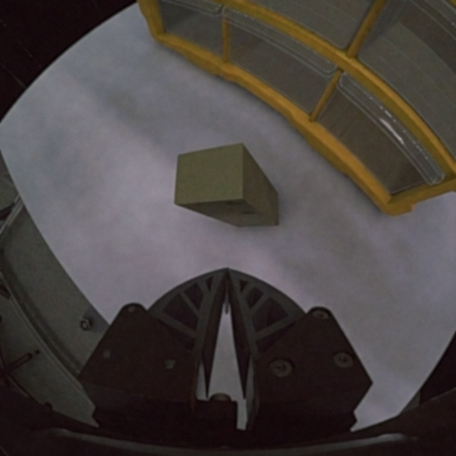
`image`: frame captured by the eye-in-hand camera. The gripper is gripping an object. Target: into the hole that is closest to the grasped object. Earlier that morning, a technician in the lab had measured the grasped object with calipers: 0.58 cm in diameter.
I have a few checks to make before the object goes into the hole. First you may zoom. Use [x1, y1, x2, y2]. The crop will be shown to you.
[110, 190, 270, 350]
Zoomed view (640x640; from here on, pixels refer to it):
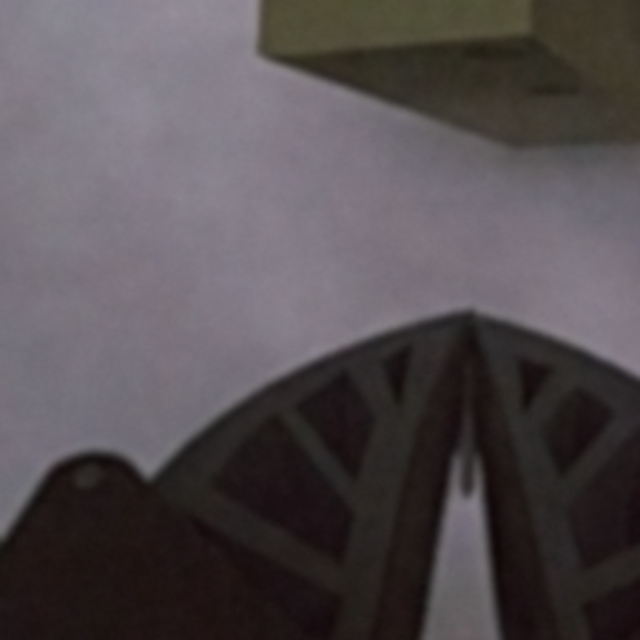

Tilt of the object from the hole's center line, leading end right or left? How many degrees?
0.1° right

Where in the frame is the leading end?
(470, 317)

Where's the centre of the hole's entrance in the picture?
(494, 54)

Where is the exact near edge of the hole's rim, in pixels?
(495, 46)

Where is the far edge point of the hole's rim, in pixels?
(494, 61)

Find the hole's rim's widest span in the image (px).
65

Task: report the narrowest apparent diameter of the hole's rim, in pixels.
15

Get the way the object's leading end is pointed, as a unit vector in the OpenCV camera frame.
[0.02, -0.99, 0.12]

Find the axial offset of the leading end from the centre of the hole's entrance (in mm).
34.9

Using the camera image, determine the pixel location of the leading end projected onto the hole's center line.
(490, 319)

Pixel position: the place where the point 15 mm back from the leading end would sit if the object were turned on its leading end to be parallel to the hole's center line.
(468, 429)
